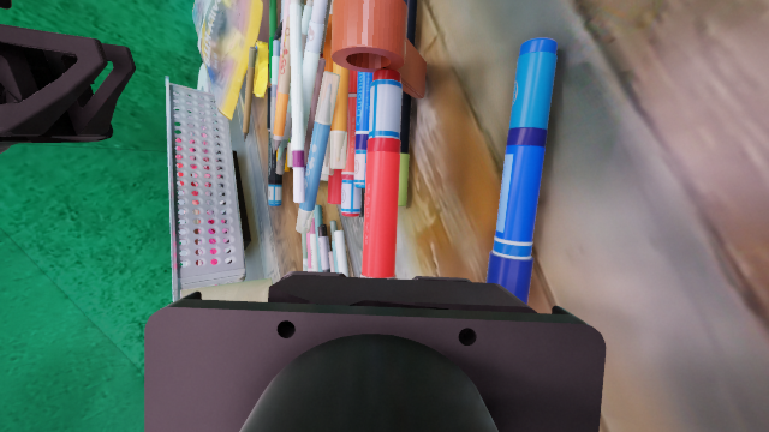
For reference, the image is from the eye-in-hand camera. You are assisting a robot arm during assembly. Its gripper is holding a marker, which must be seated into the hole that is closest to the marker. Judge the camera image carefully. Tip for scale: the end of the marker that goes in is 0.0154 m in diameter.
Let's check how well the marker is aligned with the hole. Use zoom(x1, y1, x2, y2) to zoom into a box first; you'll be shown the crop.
zoom(310, 50, 460, 200)
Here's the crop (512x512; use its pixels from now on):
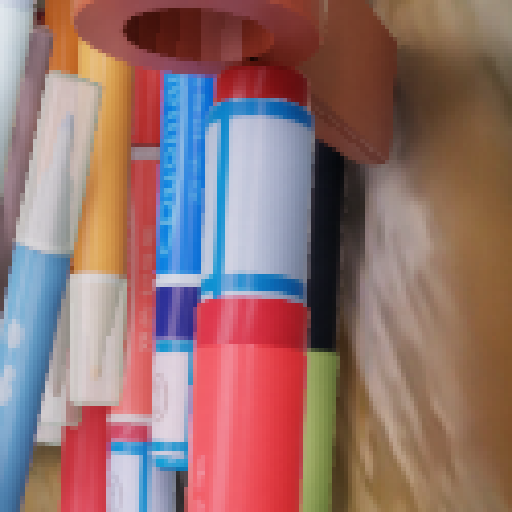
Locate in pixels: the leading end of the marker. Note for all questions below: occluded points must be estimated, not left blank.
(262, 77)
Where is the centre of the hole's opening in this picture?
(198, 36)
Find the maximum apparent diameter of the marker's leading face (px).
95 px
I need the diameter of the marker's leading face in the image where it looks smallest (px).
36 px
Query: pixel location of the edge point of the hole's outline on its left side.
(122, 31)
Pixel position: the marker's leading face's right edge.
(311, 80)
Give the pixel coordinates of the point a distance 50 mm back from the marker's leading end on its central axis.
(247, 424)
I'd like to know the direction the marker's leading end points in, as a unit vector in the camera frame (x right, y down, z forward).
[0.04, -1.00, -0.04]
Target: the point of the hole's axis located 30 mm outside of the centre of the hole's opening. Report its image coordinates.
(188, 266)
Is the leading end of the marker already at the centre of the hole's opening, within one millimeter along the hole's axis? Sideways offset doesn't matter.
yes
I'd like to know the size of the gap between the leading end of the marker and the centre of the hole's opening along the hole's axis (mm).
0.7 mm
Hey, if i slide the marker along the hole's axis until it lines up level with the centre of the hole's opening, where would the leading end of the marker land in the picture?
(263, 71)
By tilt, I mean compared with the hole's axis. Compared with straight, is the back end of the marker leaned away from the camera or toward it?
Toward the camera
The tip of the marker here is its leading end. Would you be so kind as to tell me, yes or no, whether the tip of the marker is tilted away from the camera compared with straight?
Yes
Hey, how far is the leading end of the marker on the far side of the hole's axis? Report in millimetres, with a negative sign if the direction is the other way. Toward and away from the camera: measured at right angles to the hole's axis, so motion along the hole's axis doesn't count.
+12.7
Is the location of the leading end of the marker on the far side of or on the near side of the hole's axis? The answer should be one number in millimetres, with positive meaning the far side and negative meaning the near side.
+12.7
